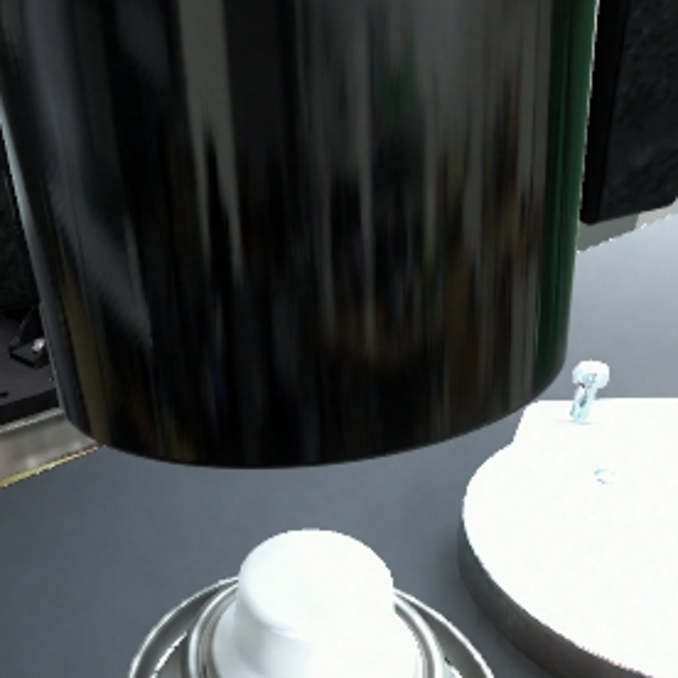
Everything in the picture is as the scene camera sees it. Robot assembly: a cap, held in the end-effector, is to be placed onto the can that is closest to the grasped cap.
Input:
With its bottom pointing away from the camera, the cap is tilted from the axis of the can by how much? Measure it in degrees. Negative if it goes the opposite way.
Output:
-8.2

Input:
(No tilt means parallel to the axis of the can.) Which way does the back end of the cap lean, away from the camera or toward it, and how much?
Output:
Away from the camera, 8.2 degrees.

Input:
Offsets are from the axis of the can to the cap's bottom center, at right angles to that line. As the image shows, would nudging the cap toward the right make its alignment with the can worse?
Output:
No

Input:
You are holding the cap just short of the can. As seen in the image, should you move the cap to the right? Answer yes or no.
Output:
Yes

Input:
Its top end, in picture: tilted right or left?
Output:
left

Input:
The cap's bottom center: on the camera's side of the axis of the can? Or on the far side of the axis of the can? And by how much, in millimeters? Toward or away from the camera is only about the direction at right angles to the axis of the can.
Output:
far side, 13.1 mm
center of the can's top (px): (314, 576)
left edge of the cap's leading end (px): (68, 372)
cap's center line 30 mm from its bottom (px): (273, 42)
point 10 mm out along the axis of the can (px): (318, 509)
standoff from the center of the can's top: 21.3 mm
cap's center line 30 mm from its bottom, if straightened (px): (303, 43)
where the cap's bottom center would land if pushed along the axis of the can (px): (291, 502)
